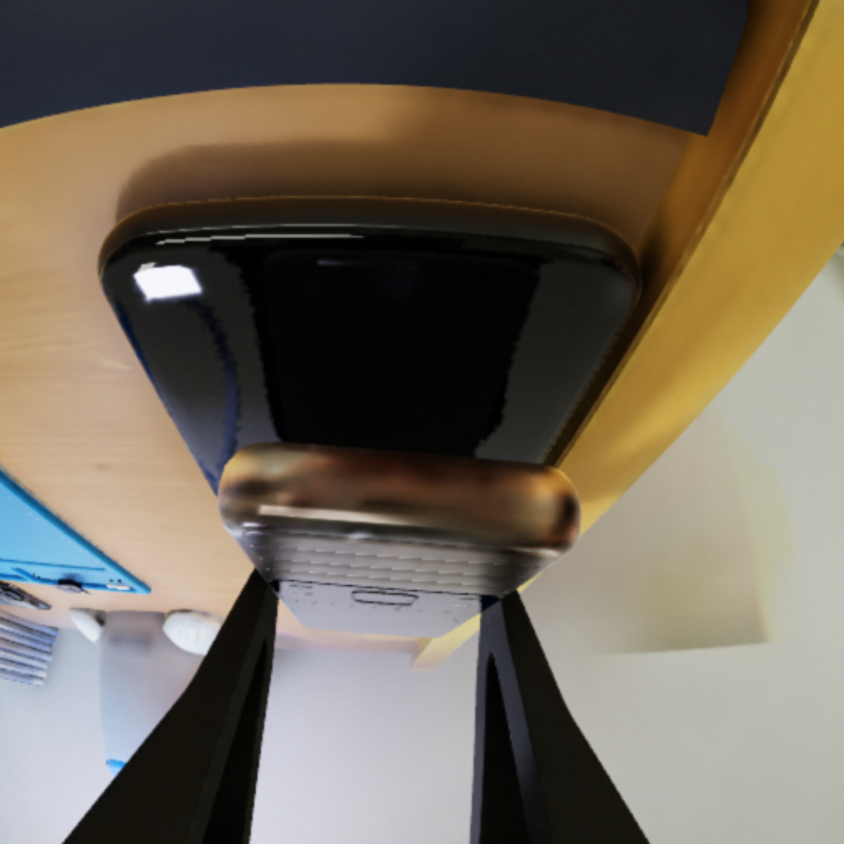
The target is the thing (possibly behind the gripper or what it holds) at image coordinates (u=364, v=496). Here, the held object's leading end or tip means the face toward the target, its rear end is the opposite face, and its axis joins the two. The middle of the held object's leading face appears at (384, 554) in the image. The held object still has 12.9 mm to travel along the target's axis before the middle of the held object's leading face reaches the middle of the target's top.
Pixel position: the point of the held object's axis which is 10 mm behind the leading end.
(381, 602)
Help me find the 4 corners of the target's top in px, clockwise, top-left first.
(72, 248), (666, 265), (467, 582), (261, 575)
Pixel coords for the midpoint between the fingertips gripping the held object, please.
(381, 581)
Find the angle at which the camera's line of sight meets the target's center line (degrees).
67
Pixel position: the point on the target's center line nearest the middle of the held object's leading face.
(362, 554)
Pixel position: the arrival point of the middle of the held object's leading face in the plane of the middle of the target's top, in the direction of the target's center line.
(385, 496)
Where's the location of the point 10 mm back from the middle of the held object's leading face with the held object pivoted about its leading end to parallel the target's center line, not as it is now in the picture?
(383, 602)
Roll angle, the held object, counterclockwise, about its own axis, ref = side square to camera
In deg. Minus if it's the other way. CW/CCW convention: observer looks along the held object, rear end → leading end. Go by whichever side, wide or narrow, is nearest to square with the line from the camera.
-2
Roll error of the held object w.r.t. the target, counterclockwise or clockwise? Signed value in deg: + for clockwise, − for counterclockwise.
1
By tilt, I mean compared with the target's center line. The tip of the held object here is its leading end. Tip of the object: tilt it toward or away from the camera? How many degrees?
Away, 3°
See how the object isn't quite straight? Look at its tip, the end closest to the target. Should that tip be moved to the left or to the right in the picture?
Left
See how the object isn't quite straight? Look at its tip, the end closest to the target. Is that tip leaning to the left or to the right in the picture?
Right
